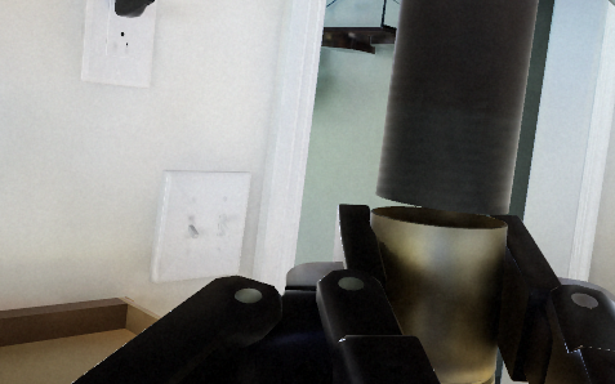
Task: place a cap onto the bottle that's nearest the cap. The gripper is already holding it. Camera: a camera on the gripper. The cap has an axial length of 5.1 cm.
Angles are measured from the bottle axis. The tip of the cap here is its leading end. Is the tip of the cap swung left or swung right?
It's swung left.
